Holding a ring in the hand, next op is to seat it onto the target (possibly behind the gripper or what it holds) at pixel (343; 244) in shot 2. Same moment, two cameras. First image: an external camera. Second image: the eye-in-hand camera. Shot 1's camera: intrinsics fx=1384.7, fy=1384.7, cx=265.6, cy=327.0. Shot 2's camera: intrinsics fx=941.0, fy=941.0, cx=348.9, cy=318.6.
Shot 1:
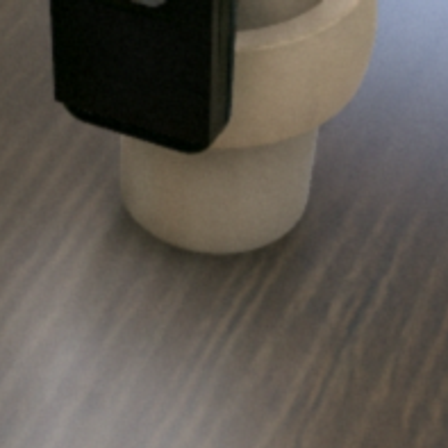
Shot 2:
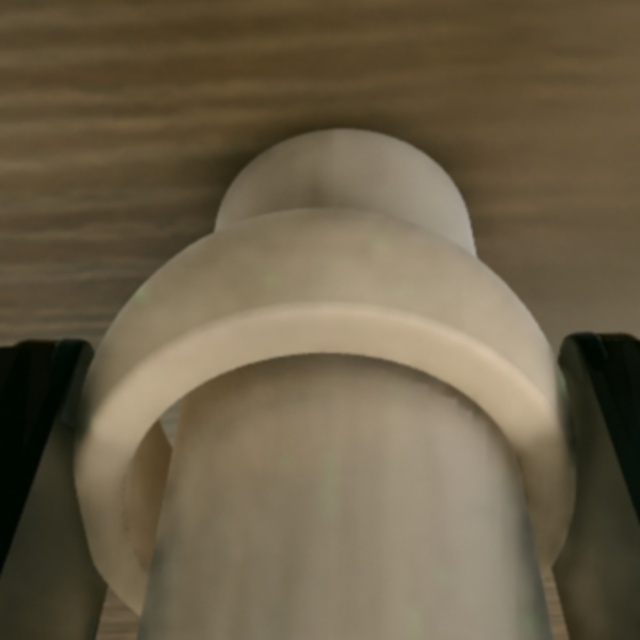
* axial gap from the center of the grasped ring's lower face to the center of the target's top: 25.4 mm
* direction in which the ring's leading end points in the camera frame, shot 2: [-0.02, -0.54, 0.84]

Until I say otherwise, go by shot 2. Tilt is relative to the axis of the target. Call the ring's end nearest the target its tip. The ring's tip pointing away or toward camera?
away

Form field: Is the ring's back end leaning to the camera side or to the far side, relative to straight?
The back end leans 6° to the camera side.
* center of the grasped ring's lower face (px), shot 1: (222, 61)
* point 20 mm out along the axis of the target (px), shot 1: (223, 84)
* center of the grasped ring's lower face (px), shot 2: (326, 398)
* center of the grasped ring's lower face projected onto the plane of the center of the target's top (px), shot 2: (328, 247)
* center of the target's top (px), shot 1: (214, 185)
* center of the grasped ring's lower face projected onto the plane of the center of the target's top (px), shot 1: (212, 192)

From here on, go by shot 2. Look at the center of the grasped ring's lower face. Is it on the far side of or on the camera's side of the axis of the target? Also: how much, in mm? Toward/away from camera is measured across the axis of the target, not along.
far side, 0.4 mm

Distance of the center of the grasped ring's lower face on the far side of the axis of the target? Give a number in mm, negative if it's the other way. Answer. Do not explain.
0.4

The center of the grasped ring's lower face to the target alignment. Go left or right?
right

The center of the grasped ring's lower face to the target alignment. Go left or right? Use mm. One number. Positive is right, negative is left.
1.7

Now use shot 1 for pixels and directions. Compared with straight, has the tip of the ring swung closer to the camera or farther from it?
closer

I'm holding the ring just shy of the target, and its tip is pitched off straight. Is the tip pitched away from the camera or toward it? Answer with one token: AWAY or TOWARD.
TOWARD

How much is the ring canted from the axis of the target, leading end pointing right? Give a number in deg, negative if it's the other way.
5

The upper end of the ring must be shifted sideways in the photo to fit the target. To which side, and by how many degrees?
Right, 5°
